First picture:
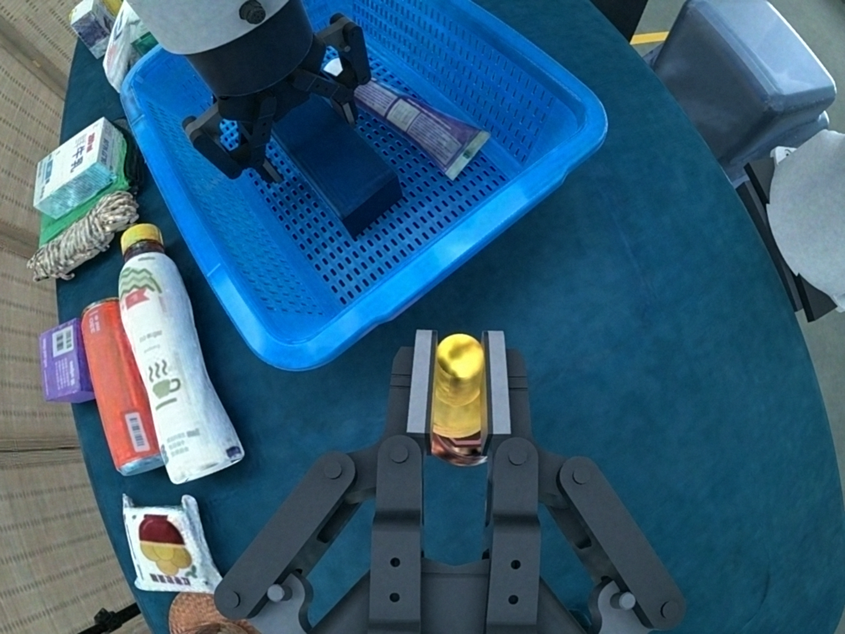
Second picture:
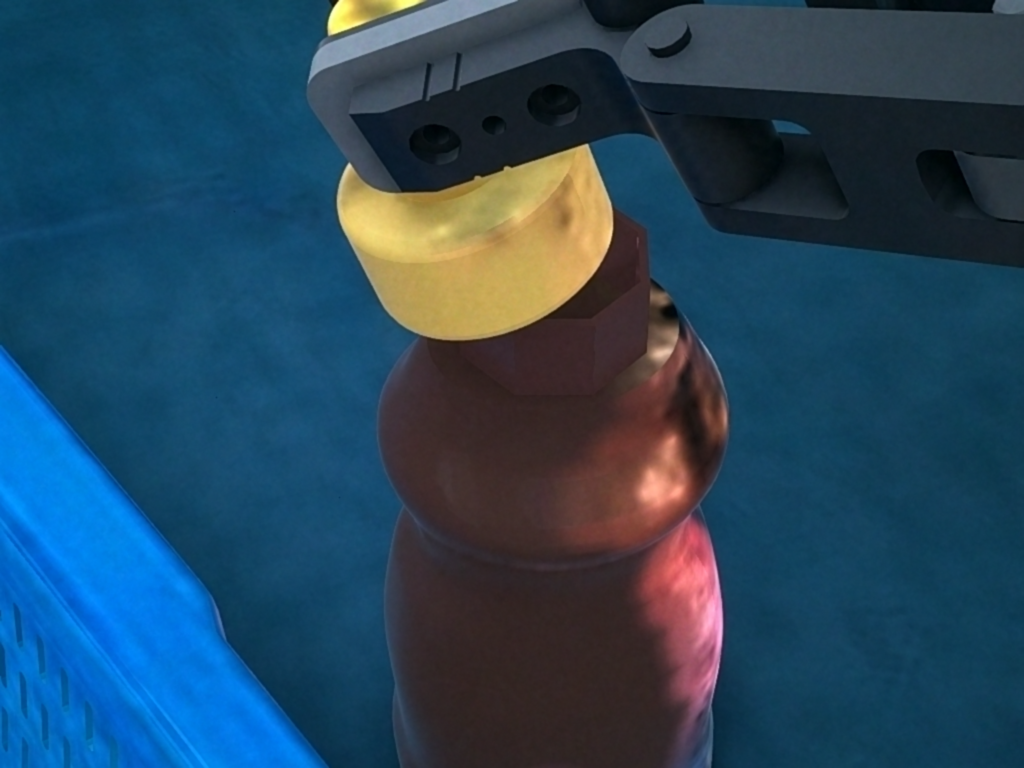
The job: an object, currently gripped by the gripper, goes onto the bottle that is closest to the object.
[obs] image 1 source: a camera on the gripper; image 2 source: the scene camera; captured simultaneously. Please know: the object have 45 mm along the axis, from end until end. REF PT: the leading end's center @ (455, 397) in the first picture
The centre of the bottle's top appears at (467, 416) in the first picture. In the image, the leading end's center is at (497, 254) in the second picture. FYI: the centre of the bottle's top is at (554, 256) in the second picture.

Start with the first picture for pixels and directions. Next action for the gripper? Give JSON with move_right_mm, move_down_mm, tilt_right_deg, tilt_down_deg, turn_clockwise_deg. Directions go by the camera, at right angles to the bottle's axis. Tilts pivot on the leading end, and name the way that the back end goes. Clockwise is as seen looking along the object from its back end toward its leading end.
{"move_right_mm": 5.4, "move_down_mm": 8.2, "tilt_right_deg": -2, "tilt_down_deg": 18, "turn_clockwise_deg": 0}

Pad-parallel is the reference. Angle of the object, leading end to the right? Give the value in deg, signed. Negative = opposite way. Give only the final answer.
-0.6
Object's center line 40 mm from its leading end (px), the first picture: (459, 361)
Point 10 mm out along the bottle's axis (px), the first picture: (468, 417)
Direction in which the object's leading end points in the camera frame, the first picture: [0.03, 0.48, 0.88]
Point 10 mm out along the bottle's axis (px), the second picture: (554, 206)
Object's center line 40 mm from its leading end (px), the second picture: (397, 36)
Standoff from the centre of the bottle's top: 6 mm
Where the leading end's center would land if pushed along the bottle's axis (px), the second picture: (497, 282)
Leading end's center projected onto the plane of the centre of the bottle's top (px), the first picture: (455, 397)
